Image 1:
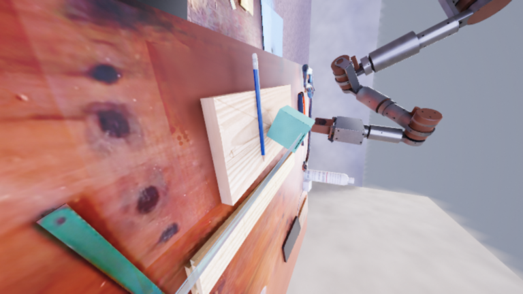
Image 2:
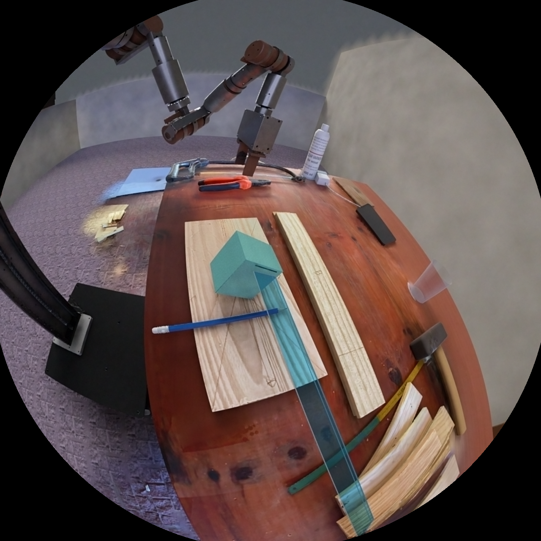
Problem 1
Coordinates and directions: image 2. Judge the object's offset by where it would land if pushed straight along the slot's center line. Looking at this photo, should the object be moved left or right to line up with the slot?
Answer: It should be moved right.
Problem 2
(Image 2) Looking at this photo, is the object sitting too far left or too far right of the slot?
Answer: It's sitting too far left.
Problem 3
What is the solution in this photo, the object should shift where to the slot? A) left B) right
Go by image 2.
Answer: B
